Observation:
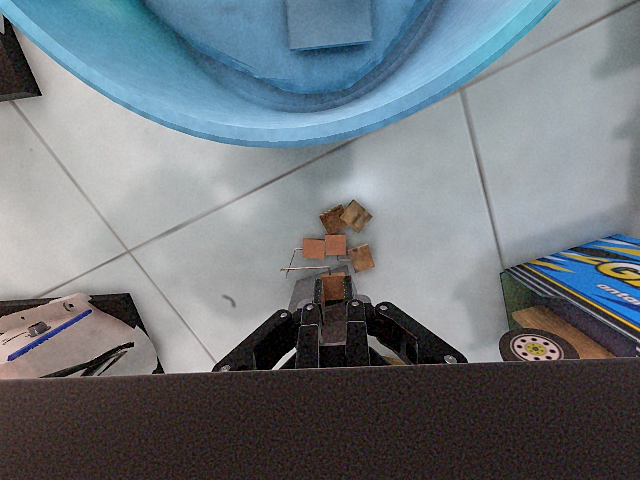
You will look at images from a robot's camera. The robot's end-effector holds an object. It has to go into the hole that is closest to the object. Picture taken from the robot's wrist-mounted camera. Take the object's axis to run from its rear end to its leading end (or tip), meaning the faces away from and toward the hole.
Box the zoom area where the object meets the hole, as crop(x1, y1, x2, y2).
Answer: crop(280, 240, 380, 340)
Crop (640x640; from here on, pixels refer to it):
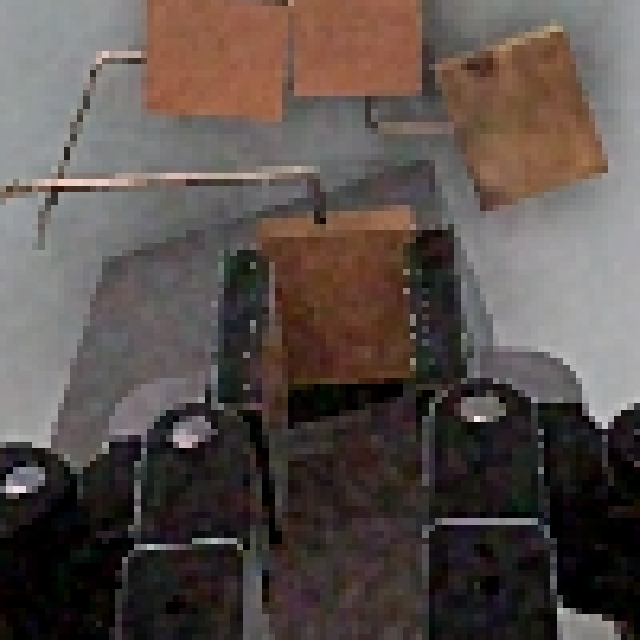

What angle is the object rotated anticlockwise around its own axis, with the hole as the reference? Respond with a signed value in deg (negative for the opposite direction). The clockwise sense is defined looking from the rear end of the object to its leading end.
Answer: -1

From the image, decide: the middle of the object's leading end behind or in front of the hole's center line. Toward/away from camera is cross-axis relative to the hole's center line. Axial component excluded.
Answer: in front

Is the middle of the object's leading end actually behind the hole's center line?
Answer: no

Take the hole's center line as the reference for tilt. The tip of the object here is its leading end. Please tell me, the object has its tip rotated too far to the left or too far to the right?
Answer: Too far to the left.

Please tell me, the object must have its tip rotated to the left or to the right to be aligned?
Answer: To the right.

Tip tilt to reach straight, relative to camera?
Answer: 6° toward the camera.
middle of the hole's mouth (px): (325, 399)
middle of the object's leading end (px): (353, 369)
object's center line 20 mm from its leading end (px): (338, 251)
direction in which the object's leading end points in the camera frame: [0.12, 0.92, 0.38]
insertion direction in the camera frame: [0.35, 0.89, 0.30]
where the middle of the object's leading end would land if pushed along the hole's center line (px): (364, 396)
